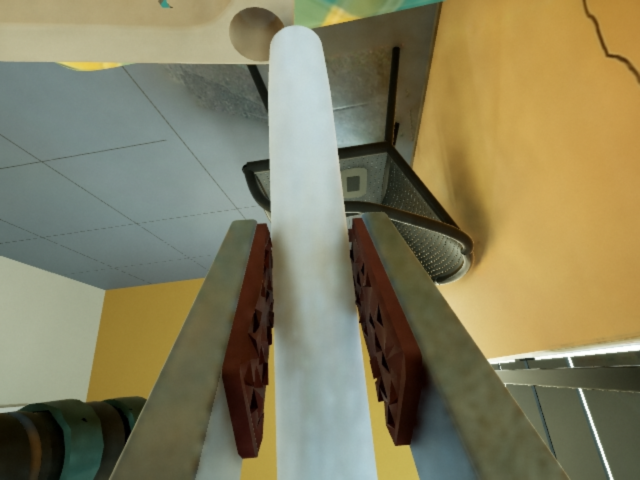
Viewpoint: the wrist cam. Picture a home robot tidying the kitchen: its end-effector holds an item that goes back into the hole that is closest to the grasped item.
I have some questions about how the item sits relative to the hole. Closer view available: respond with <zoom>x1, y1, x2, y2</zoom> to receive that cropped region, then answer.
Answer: <zoom>130, 0, 440, 310</zoom>
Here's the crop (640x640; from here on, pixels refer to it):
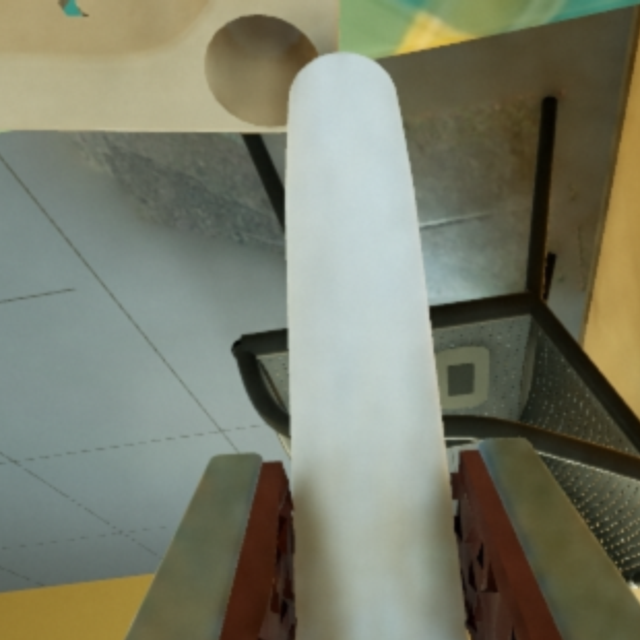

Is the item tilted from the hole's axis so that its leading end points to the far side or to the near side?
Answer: Near side

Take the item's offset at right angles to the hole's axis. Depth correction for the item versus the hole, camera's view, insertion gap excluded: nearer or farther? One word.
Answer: nearer

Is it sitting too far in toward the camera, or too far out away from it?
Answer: Too far out away from it
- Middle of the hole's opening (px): (264,74)
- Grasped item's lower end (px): (343,101)
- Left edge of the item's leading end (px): (288,100)
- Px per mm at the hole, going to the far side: 6.9
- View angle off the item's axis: 40 deg
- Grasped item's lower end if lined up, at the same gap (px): (264,92)
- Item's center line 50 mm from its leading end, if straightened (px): (366,410)
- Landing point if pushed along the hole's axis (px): (341,83)
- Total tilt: 2 deg
